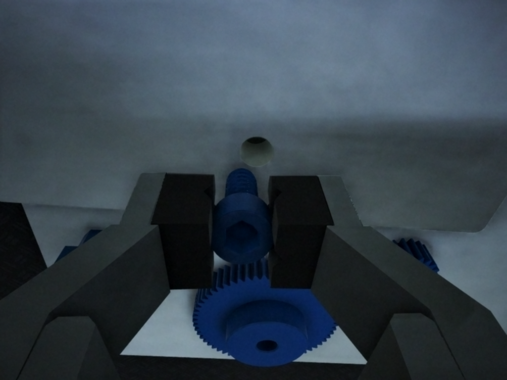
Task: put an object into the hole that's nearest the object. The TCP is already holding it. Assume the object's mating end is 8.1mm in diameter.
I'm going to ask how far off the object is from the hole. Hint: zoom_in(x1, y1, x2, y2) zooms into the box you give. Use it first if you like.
zoom_in(140, 60, 340, 260)
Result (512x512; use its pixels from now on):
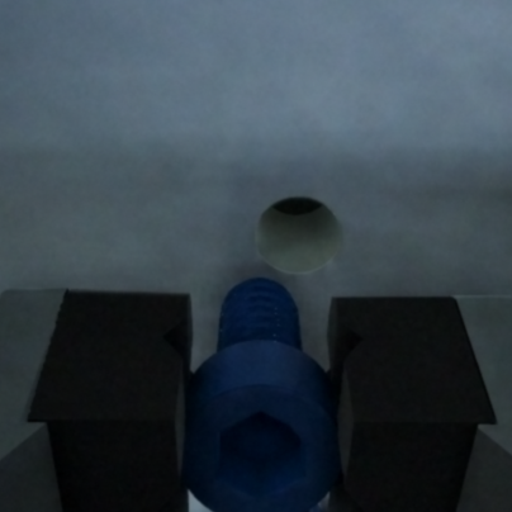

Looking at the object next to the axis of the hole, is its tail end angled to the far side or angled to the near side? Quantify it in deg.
Near side, 11°

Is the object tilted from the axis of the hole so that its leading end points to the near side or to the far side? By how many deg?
Far side, 11°

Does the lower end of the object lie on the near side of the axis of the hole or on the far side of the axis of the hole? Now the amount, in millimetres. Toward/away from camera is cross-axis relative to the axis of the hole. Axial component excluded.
Far side, 7.1 mm

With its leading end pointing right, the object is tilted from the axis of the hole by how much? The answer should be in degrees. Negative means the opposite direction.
-1

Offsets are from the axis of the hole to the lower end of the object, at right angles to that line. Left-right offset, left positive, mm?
4.0 mm

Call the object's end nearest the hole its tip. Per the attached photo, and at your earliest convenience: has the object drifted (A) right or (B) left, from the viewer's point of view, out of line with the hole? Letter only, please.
B

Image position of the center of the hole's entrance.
(298, 237)

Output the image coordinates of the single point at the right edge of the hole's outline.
(340, 237)

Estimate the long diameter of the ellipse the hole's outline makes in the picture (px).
85 px

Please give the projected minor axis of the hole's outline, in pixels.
75 px

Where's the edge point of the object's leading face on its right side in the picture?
(298, 314)

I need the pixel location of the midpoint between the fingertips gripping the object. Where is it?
(259, 346)

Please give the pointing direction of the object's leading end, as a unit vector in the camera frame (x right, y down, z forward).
[-0.04, -0.41, 0.91]

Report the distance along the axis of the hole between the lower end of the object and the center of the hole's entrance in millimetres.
3.9 mm

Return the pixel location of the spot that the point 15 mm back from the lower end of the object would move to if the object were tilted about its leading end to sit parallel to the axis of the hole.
(256, 406)

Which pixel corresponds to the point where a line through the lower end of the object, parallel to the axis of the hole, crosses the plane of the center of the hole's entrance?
(260, 294)
